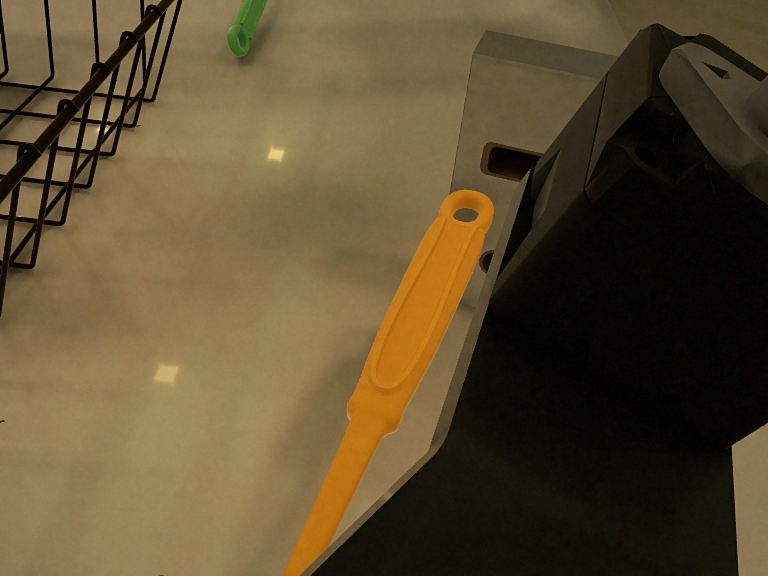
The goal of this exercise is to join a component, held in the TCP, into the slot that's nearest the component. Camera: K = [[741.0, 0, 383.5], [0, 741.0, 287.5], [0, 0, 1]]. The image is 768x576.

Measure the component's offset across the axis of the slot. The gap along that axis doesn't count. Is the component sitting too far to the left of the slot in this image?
Yes
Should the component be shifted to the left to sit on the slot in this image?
No
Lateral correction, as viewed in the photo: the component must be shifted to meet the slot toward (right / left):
Right
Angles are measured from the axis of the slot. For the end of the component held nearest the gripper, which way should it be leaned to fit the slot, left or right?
right
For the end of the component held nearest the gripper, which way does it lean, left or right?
left
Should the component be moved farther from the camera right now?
No
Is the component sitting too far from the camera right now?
Yes
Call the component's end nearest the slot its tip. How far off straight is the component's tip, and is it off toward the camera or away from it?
2°, toward the camera
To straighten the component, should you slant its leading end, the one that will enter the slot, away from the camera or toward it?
away
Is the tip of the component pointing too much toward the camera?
Yes
